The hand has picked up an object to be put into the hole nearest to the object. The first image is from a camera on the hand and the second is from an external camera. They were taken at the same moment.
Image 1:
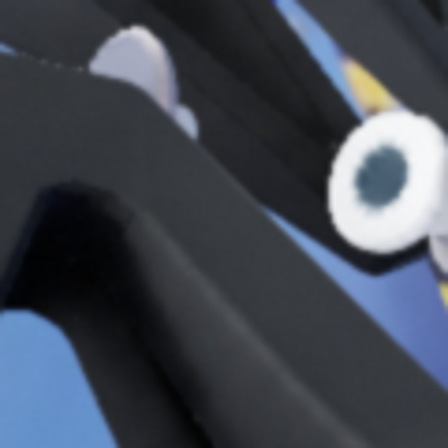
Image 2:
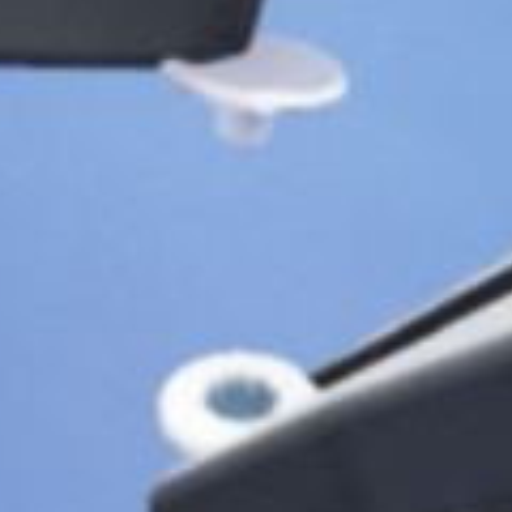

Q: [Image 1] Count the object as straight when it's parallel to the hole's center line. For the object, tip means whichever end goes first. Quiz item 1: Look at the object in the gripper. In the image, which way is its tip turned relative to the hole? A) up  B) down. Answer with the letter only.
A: A

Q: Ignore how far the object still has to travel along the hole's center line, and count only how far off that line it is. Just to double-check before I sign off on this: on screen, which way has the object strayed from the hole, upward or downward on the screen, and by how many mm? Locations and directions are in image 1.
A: Downward, 2.6 mm
